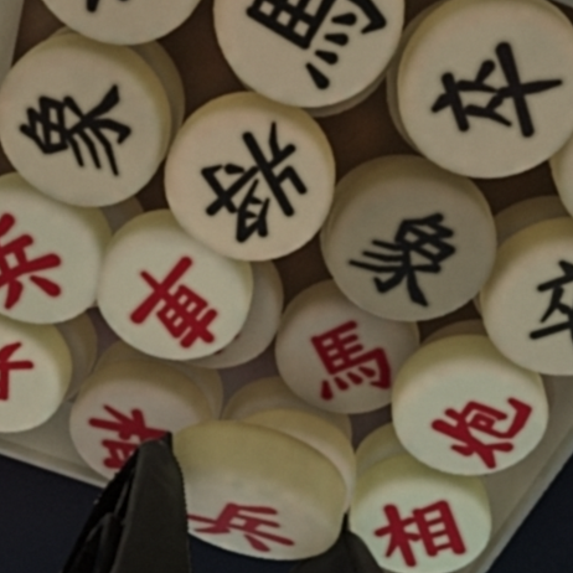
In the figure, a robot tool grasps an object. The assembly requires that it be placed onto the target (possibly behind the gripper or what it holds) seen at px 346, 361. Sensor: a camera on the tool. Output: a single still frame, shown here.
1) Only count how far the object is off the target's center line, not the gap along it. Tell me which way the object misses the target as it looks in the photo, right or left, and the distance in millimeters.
Left, 12.3 millimeters
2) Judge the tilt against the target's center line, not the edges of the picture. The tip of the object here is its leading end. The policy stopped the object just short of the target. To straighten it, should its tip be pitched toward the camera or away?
Its tip should be pitched away from the camera.
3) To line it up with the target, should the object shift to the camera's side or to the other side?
the other side
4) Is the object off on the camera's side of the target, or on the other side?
the camera's side
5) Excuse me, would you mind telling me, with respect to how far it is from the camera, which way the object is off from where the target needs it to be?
Too near the camera
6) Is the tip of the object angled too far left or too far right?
Too far right
